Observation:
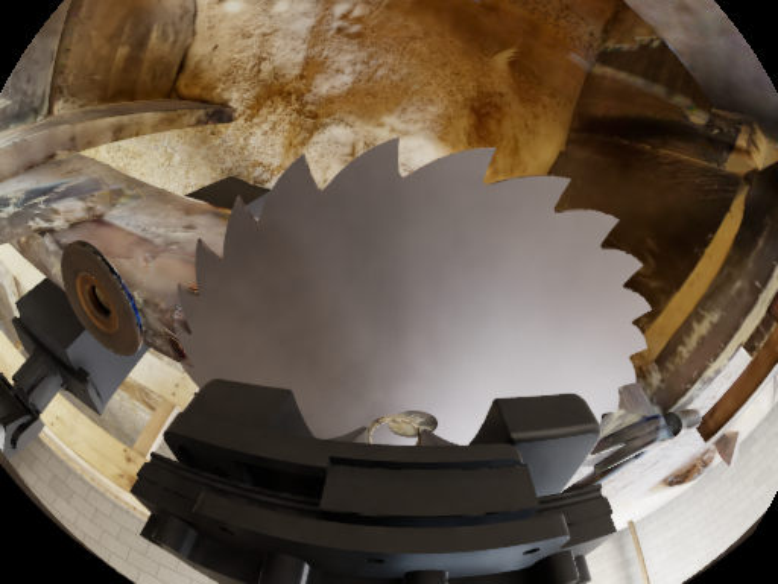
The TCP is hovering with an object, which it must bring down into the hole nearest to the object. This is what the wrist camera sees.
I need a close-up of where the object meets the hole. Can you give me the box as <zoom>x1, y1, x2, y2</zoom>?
<zoom>320, 360, 480, 520</zoom>
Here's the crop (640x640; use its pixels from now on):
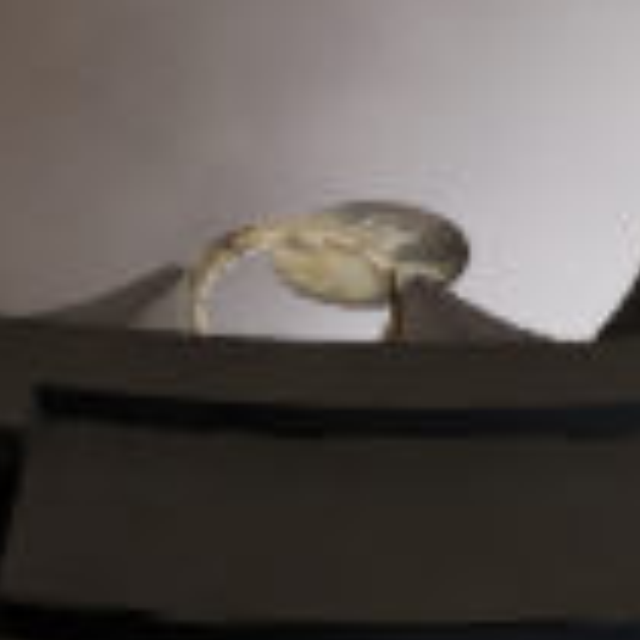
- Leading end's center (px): (296,305)
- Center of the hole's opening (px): (369,259)
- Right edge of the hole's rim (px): (470,258)
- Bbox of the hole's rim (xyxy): [268, 201, 470, 309]
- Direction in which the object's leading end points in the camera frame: [0.05, -0.20, 0.98]
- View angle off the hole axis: 56°
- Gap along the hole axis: 16 mm
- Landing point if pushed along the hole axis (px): (300,212)

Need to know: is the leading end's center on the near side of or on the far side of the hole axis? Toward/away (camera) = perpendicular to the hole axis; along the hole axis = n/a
Near side

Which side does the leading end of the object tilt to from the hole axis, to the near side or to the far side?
Far side

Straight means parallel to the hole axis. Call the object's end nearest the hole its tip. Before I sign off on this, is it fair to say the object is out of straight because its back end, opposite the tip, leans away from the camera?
No

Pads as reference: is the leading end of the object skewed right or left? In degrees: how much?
Can't tell exactly from this view: somewhere between 15° left and 41° right. A closer look or another angle would help.
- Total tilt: 19°
